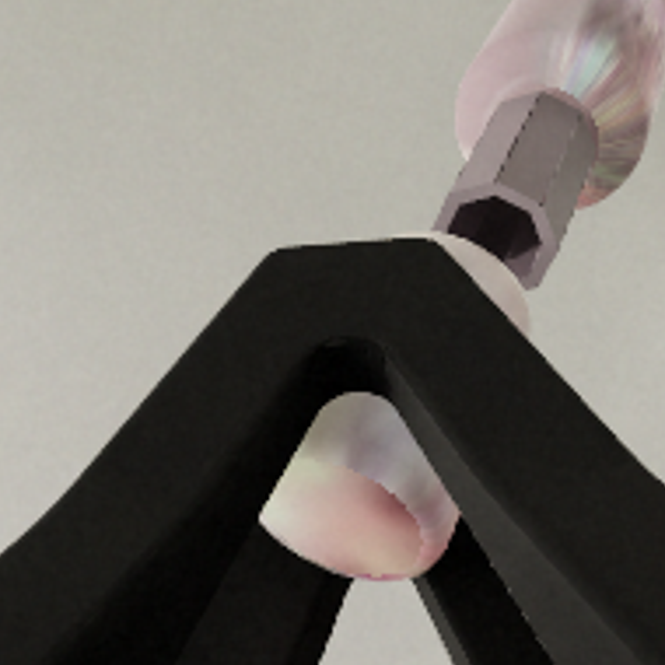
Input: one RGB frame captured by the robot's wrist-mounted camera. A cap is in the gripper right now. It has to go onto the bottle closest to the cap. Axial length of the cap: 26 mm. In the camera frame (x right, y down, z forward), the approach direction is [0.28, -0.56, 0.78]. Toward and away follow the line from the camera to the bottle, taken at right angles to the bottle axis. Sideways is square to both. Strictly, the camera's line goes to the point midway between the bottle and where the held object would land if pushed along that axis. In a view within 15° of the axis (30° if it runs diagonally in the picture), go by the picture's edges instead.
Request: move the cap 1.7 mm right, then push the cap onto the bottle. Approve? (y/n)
No. Tilt the cap's rear end 12° towards the camera, pivoting on its leading end. Then make that move, and slide it straight on.
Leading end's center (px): (444,300)
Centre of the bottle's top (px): (493,241)
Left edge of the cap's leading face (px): (359,259)
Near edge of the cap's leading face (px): (474,237)
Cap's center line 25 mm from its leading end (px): (343,510)
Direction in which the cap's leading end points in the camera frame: [0.33, -0.69, 0.64]
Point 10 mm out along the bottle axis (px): (469,292)
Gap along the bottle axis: 12.6 mm
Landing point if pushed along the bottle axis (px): (477,234)
